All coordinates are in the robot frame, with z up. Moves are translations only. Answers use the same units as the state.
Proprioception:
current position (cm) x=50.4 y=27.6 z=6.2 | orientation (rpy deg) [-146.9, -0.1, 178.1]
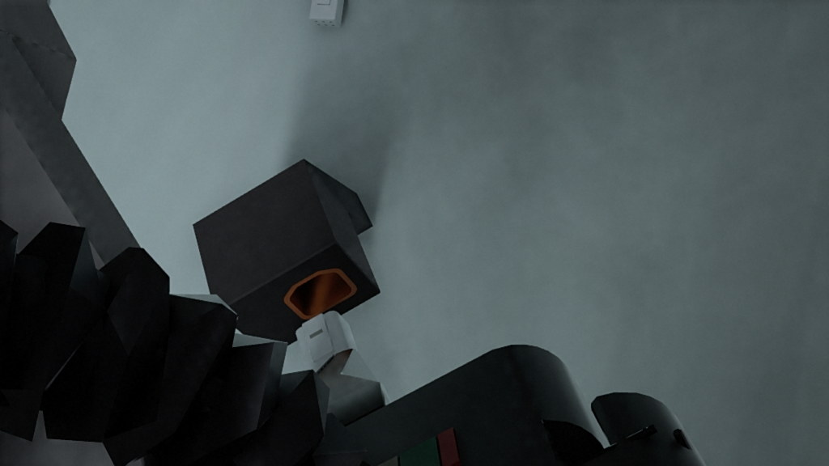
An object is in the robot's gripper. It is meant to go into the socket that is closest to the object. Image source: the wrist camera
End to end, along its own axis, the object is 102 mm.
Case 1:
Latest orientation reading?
[-146.9, -0.1, 178.1]
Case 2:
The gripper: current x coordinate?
50.4 cm
